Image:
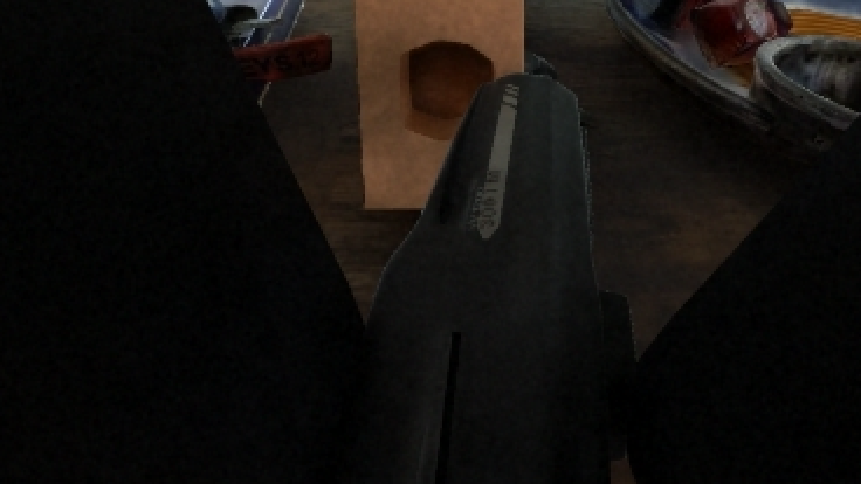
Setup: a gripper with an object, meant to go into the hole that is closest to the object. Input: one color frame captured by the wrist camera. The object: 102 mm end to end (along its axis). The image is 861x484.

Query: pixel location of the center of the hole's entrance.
(444, 91)
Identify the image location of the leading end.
(523, 116)
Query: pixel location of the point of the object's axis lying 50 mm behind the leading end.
(505, 268)
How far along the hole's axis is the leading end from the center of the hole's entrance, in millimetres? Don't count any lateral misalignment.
Can't tell exactly from nearly end-on: roughly 15 to 32 mm. A side view would help.
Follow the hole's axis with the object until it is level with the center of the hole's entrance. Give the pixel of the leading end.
(515, 95)
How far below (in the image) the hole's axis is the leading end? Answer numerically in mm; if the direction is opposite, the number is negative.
+1.4
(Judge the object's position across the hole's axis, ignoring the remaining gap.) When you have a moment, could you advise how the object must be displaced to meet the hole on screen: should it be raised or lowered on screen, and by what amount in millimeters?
Raised, 1.4 mm
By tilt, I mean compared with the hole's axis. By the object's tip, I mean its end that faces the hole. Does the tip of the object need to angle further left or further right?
Further left
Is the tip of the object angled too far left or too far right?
Too far right
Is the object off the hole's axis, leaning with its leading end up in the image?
Yes
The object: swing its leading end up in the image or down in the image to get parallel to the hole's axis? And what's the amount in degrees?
Down, 18°
